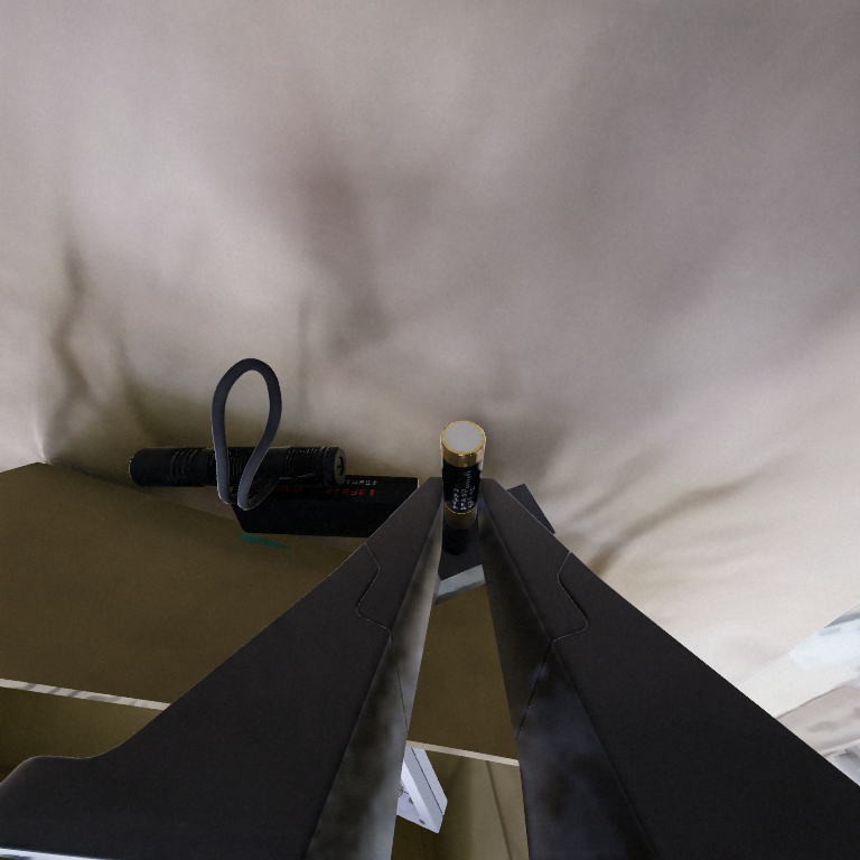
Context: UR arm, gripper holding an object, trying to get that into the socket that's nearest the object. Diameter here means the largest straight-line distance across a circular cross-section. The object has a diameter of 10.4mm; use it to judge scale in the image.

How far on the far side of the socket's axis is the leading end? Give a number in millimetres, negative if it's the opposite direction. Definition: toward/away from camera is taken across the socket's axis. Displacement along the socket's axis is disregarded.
4.4
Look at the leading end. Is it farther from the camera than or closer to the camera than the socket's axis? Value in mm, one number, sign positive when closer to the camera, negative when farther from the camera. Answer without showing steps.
-4.4
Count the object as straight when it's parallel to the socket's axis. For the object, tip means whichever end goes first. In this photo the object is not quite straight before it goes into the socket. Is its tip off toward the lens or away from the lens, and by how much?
Away from the lens, 2°
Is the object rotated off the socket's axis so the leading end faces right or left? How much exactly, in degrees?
6 degrees right
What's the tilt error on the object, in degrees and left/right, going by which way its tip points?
6° right
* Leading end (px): (459, 516)
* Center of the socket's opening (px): (455, 538)
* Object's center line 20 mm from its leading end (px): (461, 487)
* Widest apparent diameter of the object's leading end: 31 px
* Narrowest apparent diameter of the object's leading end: 29 px
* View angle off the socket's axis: 21 degrees
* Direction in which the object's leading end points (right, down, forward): [0.06, 0.61, 0.79]
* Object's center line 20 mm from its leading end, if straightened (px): (468, 487)
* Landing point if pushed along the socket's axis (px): (457, 526)
